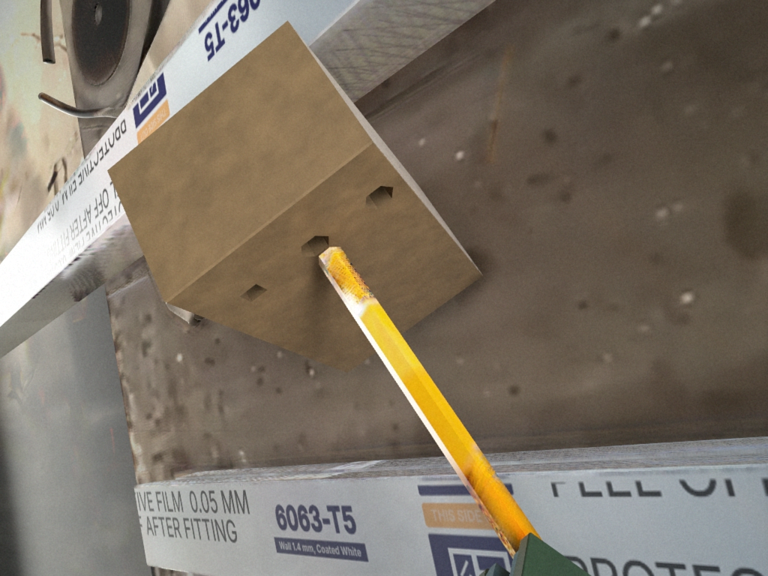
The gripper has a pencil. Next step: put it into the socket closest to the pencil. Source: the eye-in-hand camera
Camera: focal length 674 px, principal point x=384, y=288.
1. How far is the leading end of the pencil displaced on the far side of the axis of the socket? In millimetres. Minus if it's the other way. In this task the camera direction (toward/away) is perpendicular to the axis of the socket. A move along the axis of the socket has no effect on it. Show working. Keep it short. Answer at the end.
Leading end at x=329, y=255, socket at x=315, y=246
Gap along the axis ≈ 3.4 mm
Pushed straight in, it lands at x=324, y=247
Its miss has a component of 5.3 px to the far side
Scale that way ≈ 1.8 px/mm
Offset = 5.3 / 1.8 = 2.9 mm
Answer: 2.9
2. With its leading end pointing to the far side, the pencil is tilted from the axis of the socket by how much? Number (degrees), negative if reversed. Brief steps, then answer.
Leading end at x=329, y=255
50 mm back along its center line: x=422, y=393
If it were straight, that would be at x=415, y=398
The difference has a component of 0.8 px to the near side
At about 1.11 px/mm, that's 0.8 / 1.11 = 0.7 mm
Its rear end leans asin(0.7 / 50) = 1° that way, so its leading end points to the far side
Answer: 1
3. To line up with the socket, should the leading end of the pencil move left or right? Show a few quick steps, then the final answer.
Leading end at x=329, y=255, socket at x=315, y=246
Gap along the axis ≈ 3.4 mm
Pushed straight in, it lands at x=324, y=247
Its miss has a component of 7.5 px right
Scale that way ≈ 3.43 px/mm
Offset = 7.5 / 3.43 = 2.2 mm
Answer: left
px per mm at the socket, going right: 3.5
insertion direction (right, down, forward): [-0.48, -0.76, 0.43]
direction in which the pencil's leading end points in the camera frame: [-0.51, -0.73, 0.44]
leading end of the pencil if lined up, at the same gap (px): x=320, y=254
